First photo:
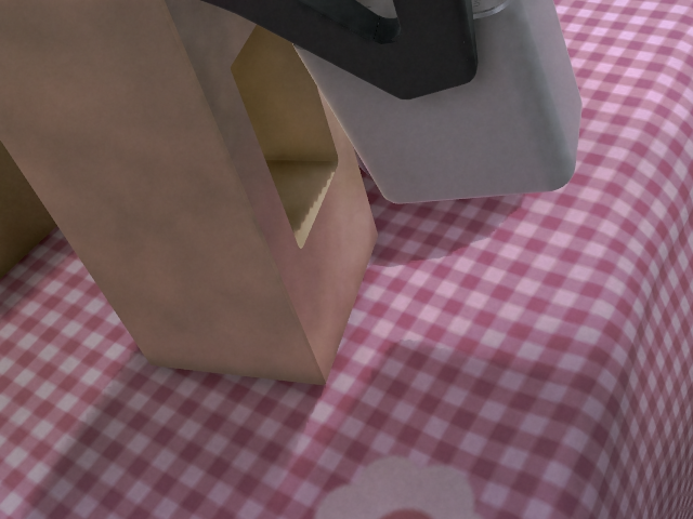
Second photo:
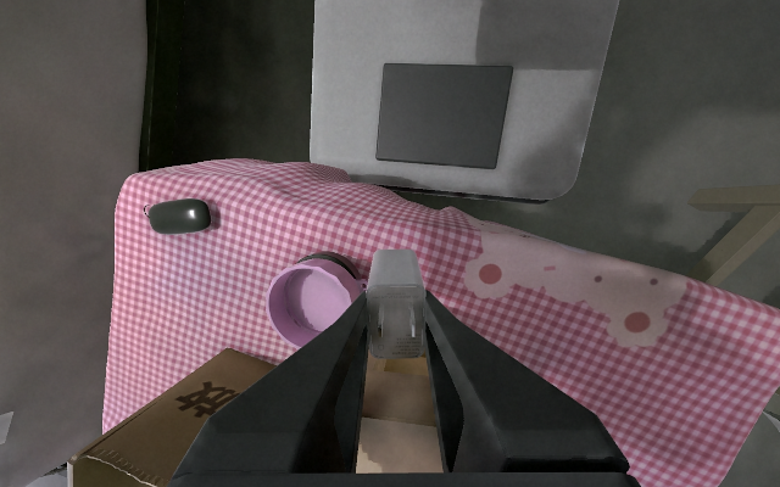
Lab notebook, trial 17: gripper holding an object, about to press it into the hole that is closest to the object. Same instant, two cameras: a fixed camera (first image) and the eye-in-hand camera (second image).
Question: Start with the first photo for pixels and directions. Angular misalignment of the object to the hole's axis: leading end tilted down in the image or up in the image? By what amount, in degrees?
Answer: down, 7°
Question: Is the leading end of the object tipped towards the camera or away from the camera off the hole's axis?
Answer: away
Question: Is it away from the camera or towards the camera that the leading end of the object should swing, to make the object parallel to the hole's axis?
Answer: towards
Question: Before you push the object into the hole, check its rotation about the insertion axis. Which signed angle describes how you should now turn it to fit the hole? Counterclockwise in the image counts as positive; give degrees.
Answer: -8°
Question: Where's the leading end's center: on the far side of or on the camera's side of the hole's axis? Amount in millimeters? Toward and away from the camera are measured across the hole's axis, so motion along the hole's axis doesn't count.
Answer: far side, 1.9 mm
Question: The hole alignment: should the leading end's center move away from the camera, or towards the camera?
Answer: towards
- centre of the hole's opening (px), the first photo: [293, 121]
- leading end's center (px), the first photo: [352, 90]
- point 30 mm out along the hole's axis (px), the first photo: [436, 121]
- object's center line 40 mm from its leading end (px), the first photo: [553, 58]
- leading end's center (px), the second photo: [396, 328]
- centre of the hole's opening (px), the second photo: [405, 345]
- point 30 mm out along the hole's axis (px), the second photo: [406, 296]
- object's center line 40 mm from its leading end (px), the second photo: [395, 263]
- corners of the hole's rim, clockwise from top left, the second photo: [387, 323], [430, 326], [432, 376], [372, 370]
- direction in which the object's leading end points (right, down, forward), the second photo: [0.02, 0.95, 0.32]
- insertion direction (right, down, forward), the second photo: [0.01, 0.99, 0.17]
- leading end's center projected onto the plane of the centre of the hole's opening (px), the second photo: [396, 348]
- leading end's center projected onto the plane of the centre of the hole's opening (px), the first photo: [296, 90]
